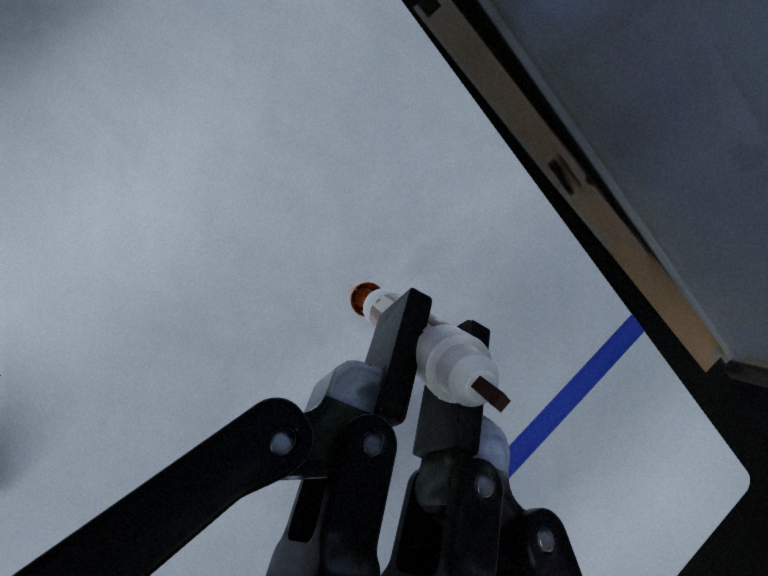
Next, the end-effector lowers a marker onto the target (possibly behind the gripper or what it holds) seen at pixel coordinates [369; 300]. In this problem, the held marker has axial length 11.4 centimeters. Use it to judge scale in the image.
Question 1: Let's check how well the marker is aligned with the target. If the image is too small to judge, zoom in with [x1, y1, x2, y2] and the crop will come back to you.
[320, 260, 420, 360]
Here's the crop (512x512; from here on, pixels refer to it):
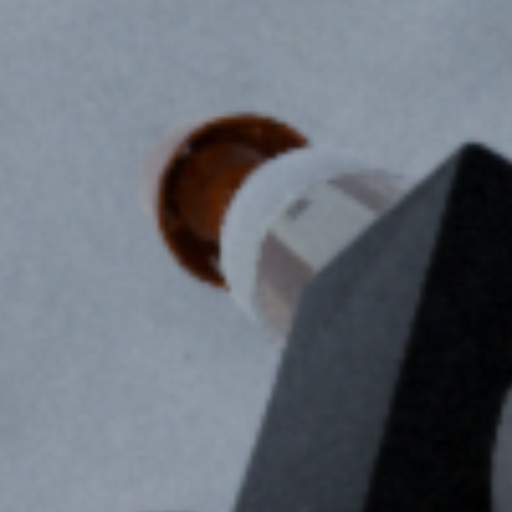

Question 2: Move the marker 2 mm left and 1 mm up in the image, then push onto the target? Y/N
Yes. It's already straight, so go ahead.
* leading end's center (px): (317, 244)
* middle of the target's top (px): (255, 208)
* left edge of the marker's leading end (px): (219, 246)
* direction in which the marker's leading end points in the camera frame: [-0.21, -0.11, 0.97]
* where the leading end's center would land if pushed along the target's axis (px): (275, 221)
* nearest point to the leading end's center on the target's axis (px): (296, 230)
